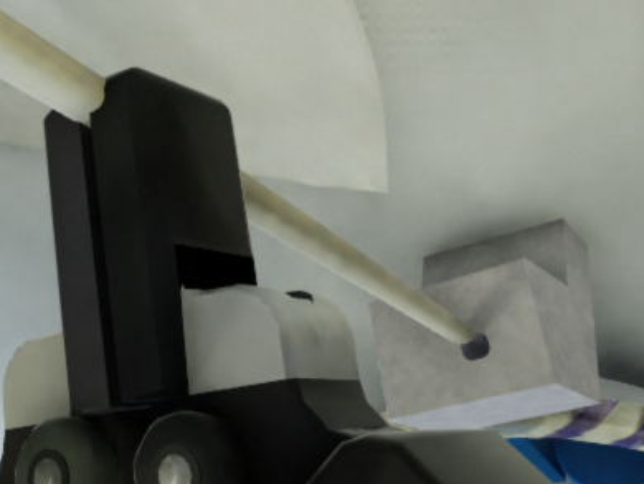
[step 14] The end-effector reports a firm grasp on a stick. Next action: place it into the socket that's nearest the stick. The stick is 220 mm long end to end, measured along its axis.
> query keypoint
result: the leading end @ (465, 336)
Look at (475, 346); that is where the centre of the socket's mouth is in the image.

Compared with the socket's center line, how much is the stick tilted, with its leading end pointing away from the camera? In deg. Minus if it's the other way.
+1

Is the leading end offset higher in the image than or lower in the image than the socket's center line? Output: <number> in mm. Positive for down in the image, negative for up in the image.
-1.0

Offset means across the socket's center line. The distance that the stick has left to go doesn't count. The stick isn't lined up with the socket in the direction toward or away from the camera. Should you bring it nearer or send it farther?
Nearer

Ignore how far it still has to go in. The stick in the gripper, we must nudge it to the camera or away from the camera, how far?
To the camera, 2.6 mm.

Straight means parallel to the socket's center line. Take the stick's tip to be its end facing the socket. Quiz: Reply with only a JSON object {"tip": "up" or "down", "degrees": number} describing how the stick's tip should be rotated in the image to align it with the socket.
{"tip": "up", "degrees": 3}

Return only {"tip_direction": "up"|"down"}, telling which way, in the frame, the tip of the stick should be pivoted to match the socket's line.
{"tip_direction": "up"}

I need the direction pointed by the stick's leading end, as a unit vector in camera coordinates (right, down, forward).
[0.62, 0.37, 0.70]

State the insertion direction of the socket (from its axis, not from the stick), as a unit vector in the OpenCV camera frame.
[0.65, 0.32, 0.68]

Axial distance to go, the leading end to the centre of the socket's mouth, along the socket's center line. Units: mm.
0.3 mm

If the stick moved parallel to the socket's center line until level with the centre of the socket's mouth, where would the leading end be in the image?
(465, 336)

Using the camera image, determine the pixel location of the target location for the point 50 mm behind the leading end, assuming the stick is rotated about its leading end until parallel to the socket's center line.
(338, 277)
